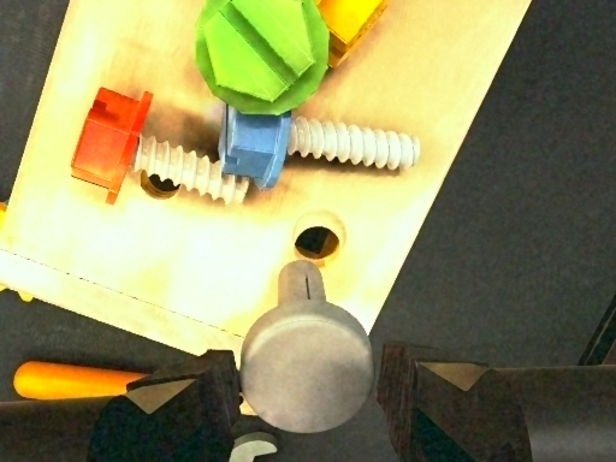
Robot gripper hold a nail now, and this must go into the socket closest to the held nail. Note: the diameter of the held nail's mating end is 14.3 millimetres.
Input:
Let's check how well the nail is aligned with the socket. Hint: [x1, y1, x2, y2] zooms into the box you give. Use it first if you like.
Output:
[190, 190, 390, 390]
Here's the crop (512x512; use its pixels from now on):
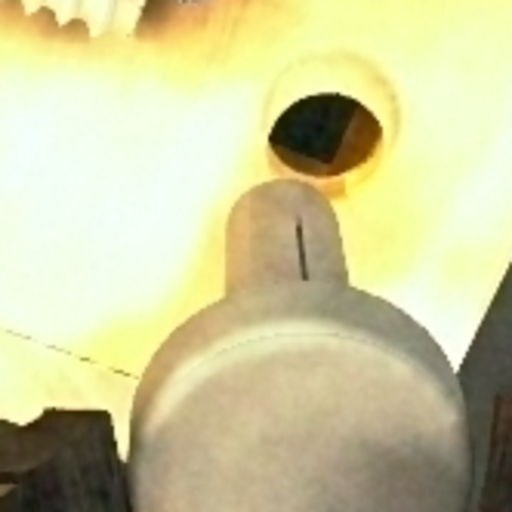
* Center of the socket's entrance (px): (326, 150)
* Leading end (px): (282, 229)
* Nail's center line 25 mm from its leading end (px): (290, 328)
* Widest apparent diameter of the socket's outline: 120 px
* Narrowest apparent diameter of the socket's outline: 113 px
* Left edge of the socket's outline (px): (266, 157)
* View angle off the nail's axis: 26°
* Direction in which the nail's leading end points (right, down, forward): [-0.05, -0.36, 0.93]
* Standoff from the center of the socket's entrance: 9.9 mm
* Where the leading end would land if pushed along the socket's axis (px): (280, 202)
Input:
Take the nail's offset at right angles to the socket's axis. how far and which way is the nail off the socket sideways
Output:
6.6 mm left
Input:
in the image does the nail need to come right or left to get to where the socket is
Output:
right
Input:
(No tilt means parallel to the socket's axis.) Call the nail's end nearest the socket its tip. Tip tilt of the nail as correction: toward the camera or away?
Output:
As correction, the tip should be tilted 5° away from the camera.
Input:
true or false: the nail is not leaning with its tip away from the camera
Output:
true
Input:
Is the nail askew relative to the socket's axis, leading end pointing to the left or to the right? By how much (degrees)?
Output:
0°
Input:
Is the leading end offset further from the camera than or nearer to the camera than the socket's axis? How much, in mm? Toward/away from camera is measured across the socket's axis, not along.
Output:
6.3 mm further
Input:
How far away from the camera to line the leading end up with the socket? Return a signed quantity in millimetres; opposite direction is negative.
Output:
-6.3
